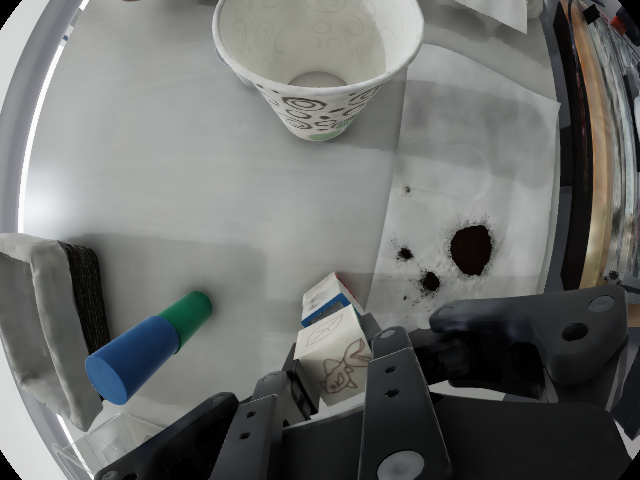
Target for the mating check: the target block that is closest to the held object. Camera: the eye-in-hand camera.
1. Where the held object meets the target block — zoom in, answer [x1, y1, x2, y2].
[250, 240, 400, 390]
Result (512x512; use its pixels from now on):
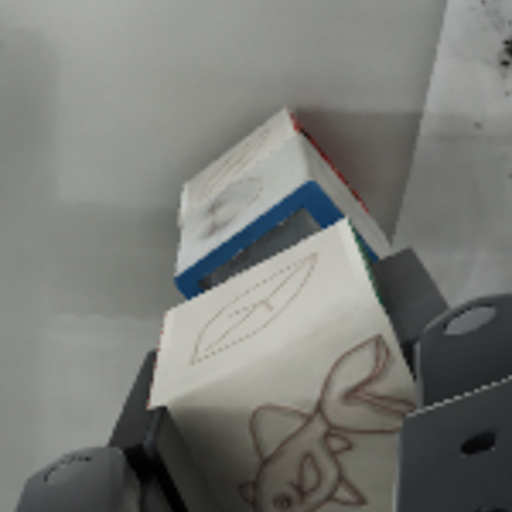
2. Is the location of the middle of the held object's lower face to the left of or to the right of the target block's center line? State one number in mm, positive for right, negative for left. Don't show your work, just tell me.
0.1
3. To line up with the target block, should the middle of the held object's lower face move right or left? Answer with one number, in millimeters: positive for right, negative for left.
-0.1
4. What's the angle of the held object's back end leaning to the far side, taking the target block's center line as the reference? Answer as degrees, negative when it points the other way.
-1
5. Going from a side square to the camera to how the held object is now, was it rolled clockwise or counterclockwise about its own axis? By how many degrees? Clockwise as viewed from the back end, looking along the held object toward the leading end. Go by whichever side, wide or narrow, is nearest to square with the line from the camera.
counterclockwise, 21°
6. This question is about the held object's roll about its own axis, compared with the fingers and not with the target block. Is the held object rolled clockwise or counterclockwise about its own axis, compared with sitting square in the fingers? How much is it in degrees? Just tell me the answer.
counterclockwise, 6°
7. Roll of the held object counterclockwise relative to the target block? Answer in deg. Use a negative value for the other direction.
-8
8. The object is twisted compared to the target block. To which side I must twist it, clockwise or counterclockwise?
Counterclockwise
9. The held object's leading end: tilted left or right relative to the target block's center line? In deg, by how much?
right, 1°
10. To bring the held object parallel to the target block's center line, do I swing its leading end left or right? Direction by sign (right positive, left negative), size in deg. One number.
-1
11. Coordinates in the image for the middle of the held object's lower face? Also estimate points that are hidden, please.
[303, 342]
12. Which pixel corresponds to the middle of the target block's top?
[294, 293]
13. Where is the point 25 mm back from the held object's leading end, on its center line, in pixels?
[316, 429]
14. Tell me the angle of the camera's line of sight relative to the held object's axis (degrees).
27°
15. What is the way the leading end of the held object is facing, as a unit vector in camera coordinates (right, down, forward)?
[0.00, -0.08, 1.00]
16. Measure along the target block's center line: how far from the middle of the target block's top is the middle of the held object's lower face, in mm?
17.9 mm
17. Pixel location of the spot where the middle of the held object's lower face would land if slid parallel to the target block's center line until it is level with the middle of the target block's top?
[295, 294]
